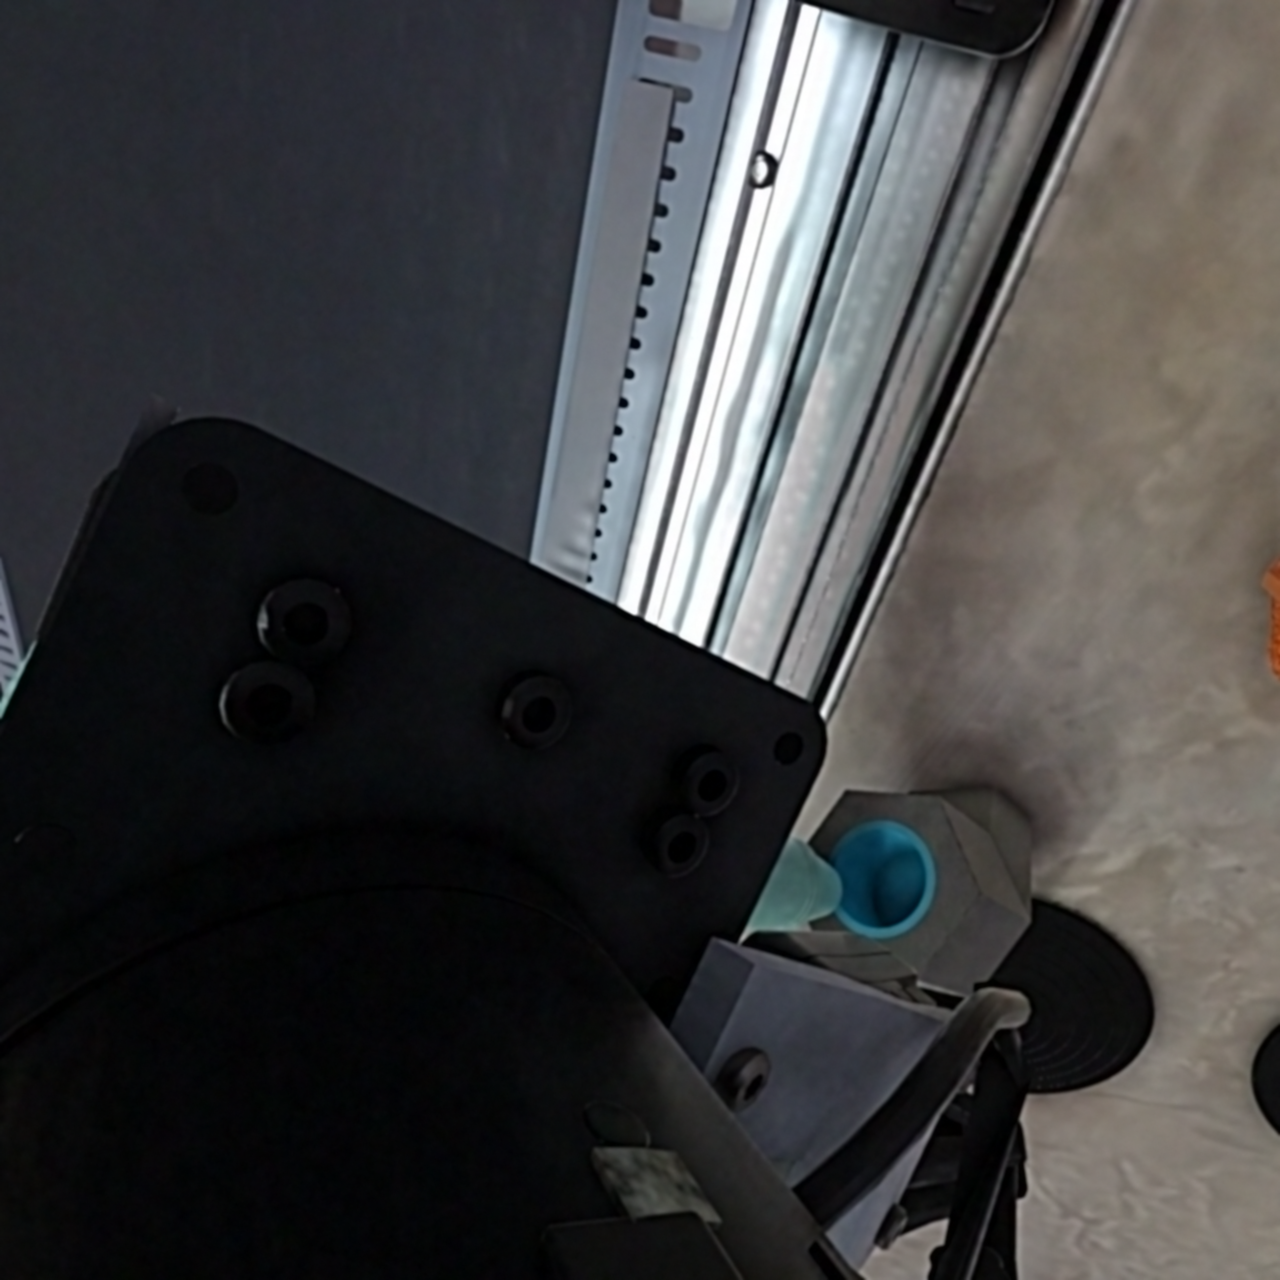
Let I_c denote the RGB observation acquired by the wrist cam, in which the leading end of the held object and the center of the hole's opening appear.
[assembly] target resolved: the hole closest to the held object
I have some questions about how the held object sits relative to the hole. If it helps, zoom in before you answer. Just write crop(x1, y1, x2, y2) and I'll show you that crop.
crop(680, 770, 970, 1060)
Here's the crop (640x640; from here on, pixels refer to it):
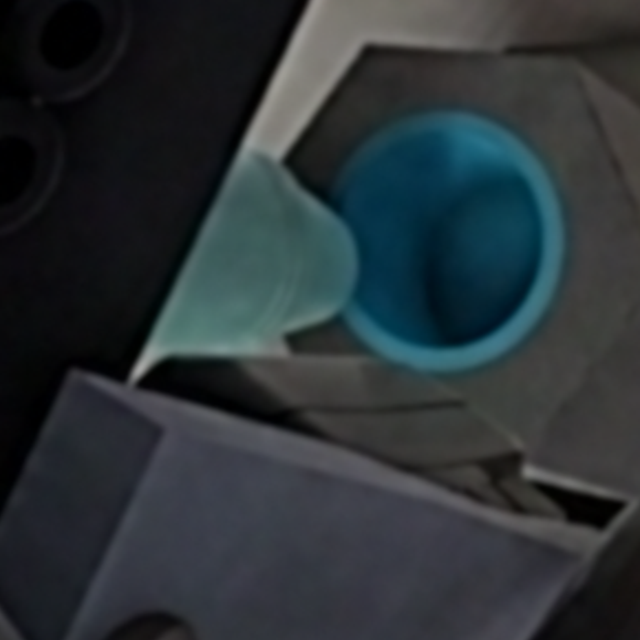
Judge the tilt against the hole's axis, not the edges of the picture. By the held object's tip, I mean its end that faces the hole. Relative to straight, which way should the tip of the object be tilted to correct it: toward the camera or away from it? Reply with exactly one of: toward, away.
toward
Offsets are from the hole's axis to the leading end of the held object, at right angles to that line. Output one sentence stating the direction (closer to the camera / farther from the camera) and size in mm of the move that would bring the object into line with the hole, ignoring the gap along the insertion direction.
Move it 16.8 mm closer to the camera.
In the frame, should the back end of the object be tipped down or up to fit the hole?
up
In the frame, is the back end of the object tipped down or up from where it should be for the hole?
down
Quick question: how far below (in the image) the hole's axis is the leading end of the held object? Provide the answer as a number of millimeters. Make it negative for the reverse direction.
11.4
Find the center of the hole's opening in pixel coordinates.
(437,237)
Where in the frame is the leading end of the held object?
(309,263)
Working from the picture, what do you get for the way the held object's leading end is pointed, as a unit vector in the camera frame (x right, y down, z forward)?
[0.62, 0.30, 0.73]
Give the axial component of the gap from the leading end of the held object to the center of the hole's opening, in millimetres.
1.1
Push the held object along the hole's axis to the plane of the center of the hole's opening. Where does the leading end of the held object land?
(312,265)
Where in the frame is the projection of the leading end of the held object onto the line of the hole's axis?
(434,235)
